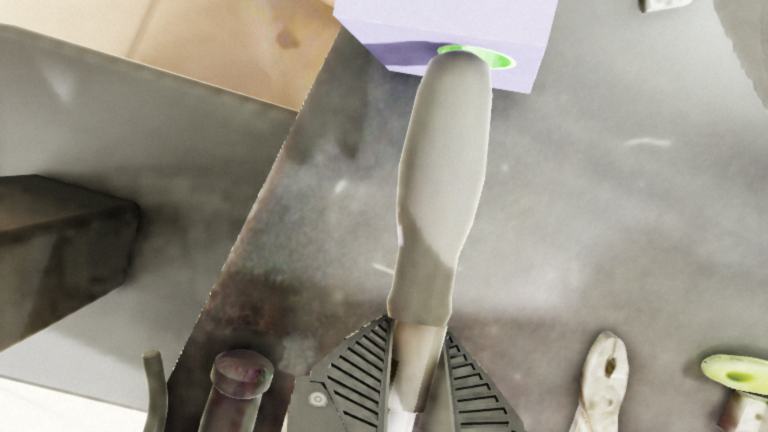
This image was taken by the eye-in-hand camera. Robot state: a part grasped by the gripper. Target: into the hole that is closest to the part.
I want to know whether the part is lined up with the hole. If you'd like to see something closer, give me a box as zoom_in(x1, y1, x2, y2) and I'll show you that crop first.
zoom_in(320, 20, 710, 410)
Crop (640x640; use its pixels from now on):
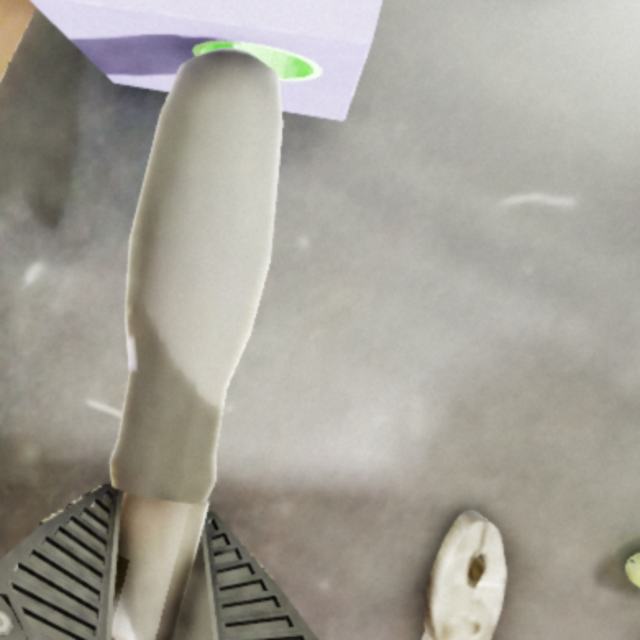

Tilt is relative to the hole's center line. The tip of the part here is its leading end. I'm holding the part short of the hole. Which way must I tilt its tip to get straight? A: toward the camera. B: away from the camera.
A

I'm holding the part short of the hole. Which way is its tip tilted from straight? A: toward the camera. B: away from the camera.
B
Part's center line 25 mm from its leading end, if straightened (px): (210, 162)
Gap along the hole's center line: 2.2 mm
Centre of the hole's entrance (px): (256, 62)
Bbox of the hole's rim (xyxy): [200, 44, 313, 78]
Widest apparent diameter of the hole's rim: 115 px
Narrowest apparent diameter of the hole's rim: 29 px

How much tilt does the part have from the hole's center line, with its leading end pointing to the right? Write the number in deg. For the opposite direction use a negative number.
-1
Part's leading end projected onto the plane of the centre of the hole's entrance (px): (235, 51)

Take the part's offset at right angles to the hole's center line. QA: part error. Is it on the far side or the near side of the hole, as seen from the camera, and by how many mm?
Near side, 6.2 mm

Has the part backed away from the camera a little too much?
No
